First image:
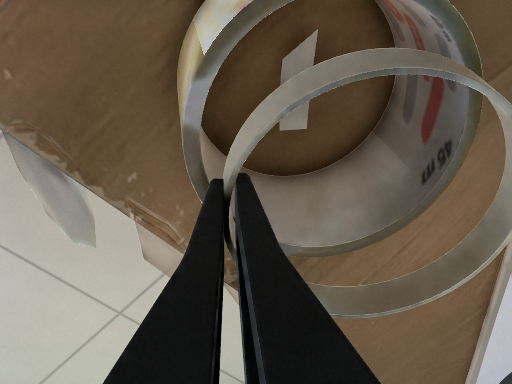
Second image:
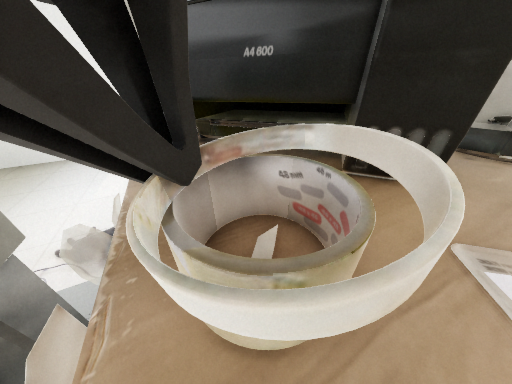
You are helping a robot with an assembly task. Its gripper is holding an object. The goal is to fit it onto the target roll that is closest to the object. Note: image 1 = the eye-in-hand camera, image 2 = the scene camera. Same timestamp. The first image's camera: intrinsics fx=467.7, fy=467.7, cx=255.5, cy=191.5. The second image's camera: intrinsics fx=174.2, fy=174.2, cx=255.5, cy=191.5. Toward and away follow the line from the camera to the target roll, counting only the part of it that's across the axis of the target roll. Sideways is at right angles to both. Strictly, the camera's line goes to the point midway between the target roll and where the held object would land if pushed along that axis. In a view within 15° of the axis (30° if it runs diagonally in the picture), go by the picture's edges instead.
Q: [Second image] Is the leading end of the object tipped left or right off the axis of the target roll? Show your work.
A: Leading end at (275, 191)
10 mm back along its center line: (272, 167)
If it were straight, that would be at (276, 166)
The difference has a component of 4.1 px left
At about 3.03 px/mm, that's 4.1 / 3.03 = 1.4 mm
Its back end leans asin(1.4 / 10) = 8° that way, so its leading end points right
Final answer: right

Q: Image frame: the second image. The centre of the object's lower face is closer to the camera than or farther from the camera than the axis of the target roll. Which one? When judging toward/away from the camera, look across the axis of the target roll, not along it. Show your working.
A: The second image: leading end at (275, 191), target roll at (264, 185)
The first image: leading end at (365, 190), target roll at (338, 135)
Let g be the gap along the axis, d the offset away from the second image's camera, and s the offset to the right in the second image
s ≈ 4.3 mm
In the second image it looks -2.2 mm out along the axis: 0.87 g + 0.49 d - 0.02 s = -2.2
In the first image it looks 17.8 mm out along the axis: 0.51 g - 0.76 d + 0.39 s = 17.8
Solving: g = 6.9 mm, d = -16.6 mm
Final answer: closer

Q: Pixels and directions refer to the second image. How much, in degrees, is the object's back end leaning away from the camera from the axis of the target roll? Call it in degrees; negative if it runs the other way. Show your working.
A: Leading end at (275, 191)
10 mm back along its center line: (272, 167)
If it were straight, that would be at (276, 166)
The difference has a component of 0.6 px closer to the camera
At about 1.21 px/mm, that's 0.6 / 1.21 = 0.5 mm
Its back end leans asin(0.5 / 10) = 3° that way, so its leading end points farther from the camera
Final answer: -3

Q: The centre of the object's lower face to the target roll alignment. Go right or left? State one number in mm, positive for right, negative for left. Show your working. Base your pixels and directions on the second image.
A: Leading end at (275, 191), target roll at (264, 185)
Gap along the axis ≈ 6.8 mm
Pushed straight on, it lands at (274, 207)
Its miss has a component of 10.2 px right
Scale that way ≈ 2.37 px/mm
Offset = 10.2 / 2.37 = 4.3 mm
Final answer: -4.3
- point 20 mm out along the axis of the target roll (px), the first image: (363, 167)
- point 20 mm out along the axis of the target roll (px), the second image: (265, 142)
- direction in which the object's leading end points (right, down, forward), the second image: [0.15, 0.82, 0.55]
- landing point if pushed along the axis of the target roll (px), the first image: (357, 179)
